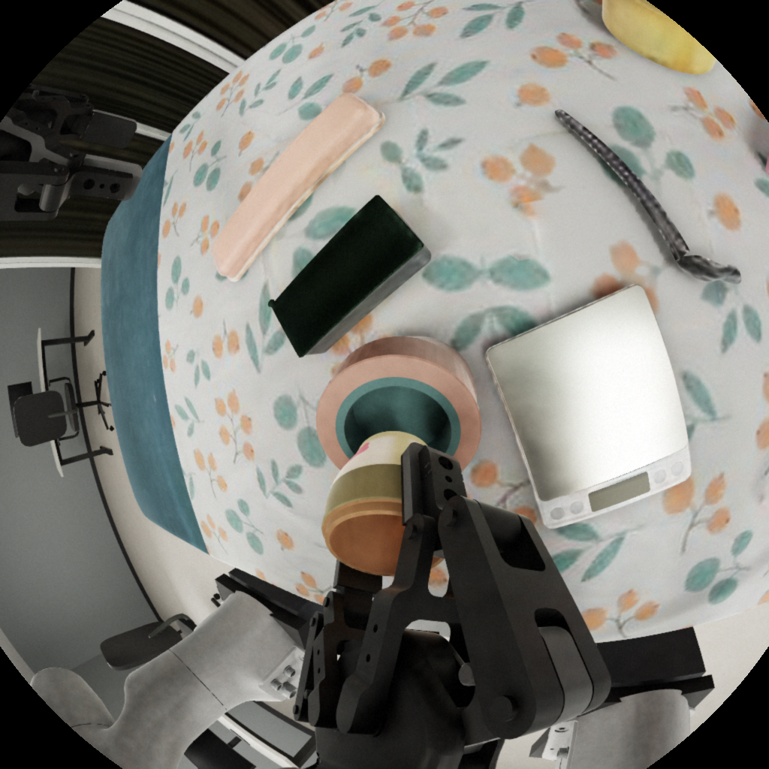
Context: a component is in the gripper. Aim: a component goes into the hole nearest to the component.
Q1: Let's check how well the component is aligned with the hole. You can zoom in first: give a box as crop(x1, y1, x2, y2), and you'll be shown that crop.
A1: crop(270, 370, 500, 600)
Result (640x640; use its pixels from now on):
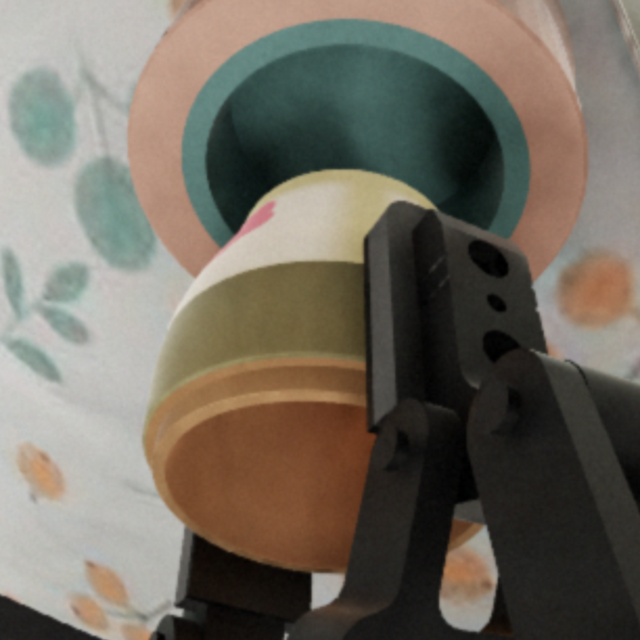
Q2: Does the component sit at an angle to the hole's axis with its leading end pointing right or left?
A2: Left
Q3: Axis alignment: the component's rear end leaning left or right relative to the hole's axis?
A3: Right
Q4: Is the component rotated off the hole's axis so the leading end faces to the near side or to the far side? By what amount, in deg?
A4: 2.1 deg to the near side
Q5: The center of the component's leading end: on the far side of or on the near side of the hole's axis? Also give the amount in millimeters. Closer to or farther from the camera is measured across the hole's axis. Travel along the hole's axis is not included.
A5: 10.5 mm to the far side
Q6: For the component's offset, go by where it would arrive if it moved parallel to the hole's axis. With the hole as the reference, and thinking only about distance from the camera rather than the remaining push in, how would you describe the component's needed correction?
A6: Closer to the camera
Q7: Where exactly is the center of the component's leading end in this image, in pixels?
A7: (347, 250)
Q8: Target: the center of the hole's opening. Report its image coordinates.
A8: (353, 179)
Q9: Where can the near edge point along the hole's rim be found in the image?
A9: (372, 45)
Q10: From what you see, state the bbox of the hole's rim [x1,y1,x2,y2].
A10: [206, 44, 504, 291]
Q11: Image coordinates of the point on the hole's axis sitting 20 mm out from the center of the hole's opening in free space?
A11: (343, 244)
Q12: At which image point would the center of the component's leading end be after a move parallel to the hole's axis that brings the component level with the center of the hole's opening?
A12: (351, 222)
